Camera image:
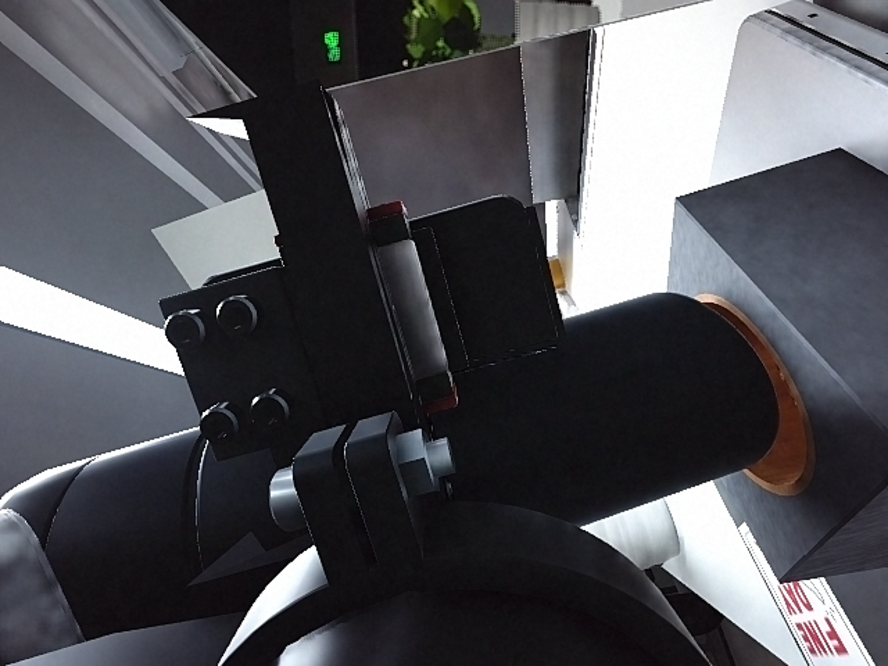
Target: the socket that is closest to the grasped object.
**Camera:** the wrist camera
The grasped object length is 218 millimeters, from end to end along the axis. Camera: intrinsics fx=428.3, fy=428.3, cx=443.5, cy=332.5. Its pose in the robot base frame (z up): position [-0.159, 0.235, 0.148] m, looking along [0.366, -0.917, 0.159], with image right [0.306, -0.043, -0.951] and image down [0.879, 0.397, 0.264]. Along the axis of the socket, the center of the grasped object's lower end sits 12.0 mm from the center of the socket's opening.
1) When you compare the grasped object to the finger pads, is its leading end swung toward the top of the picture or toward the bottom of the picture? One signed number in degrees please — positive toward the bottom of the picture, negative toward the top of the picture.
0
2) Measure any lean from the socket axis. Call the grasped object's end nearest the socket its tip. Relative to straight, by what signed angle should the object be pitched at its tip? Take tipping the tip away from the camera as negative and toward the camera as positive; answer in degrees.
+15°
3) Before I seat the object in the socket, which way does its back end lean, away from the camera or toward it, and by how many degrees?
Toward the camera, by 15 degrees.
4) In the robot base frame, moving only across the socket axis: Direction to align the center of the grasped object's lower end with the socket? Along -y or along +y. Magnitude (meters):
0.000 m
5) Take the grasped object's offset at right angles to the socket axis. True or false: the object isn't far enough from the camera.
True
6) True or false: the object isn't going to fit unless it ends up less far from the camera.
False
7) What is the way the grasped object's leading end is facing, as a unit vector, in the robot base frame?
[0.09, -0.26, -0.96]
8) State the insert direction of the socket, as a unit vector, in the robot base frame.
[0.00, 0.00, -1.00]
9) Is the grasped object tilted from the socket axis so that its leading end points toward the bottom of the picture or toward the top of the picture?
up
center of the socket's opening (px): [734, 390]
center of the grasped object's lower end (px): [696, 375]
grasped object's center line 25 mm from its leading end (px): [631, 397]
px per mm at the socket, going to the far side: 1.2
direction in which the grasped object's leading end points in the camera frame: [0.95, -0.28, 0.12]
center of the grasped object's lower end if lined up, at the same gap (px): [699, 399]
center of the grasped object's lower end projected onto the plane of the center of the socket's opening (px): [732, 367]
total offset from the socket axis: 0.010 m
